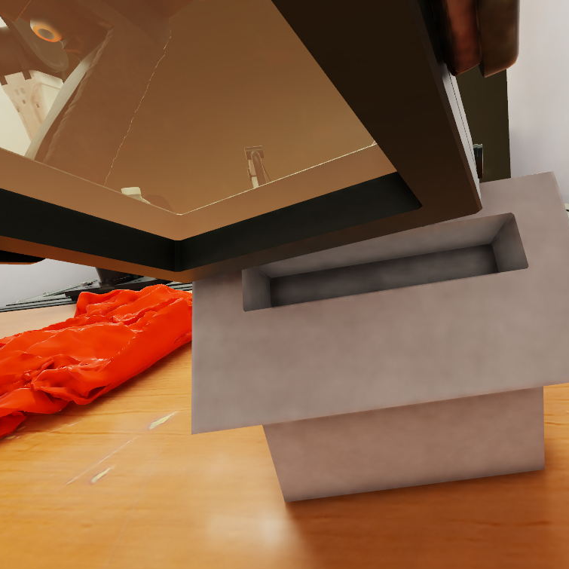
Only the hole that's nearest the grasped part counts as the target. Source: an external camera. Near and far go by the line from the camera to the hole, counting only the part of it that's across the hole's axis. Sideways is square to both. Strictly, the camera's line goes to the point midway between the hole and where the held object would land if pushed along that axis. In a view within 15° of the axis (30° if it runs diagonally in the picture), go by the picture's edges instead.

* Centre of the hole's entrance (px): (379, 261)
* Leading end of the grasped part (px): (302, 224)
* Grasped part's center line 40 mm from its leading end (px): (59, 93)
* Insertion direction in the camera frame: [0.08, 0.26, 0.96]
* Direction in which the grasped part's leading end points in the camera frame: [0.42, 0.15, 0.89]
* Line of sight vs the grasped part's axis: 41°
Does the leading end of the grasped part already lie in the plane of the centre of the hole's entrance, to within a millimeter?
No
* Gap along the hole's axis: 18.1 mm
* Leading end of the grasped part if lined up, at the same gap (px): (374, 231)
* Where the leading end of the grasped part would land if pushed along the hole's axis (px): (321, 255)
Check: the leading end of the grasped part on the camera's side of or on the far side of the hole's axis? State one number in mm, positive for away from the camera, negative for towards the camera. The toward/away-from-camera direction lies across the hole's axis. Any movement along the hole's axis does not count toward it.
7.1
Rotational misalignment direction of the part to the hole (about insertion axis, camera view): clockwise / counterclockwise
clockwise
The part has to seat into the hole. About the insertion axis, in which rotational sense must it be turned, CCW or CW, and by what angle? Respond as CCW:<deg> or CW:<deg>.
CCW:4
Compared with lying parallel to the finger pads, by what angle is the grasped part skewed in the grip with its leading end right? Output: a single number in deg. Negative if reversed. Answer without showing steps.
0
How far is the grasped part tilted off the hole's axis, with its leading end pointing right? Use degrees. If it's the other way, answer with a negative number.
21
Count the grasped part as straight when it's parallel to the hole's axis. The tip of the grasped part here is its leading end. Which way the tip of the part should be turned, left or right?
It should be turned to the left.
